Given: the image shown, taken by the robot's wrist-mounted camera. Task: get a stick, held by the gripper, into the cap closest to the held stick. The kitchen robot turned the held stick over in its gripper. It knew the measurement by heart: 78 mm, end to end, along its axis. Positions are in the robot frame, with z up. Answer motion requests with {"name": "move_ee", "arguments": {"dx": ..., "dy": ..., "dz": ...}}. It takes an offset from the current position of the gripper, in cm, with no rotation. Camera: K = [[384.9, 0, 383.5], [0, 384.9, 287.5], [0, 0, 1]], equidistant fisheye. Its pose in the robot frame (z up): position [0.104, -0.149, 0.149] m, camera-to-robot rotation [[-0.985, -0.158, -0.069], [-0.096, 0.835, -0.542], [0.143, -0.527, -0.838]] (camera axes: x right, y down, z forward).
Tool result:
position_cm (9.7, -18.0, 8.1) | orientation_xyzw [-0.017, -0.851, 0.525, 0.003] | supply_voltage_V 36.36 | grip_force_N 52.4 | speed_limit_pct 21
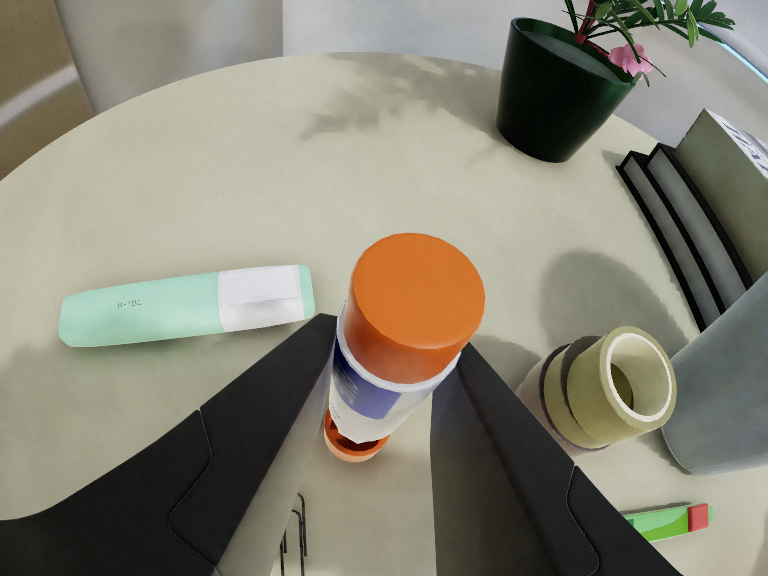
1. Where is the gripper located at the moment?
(9.7, -18.0, 8.1)
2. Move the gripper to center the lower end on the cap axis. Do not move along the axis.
{"name": "move_ee", "arguments": {"dx": 0.0, "dy": 0.2, "dz": 0.0}}
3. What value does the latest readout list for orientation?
[-0.017, -0.851, 0.525, 0.003]
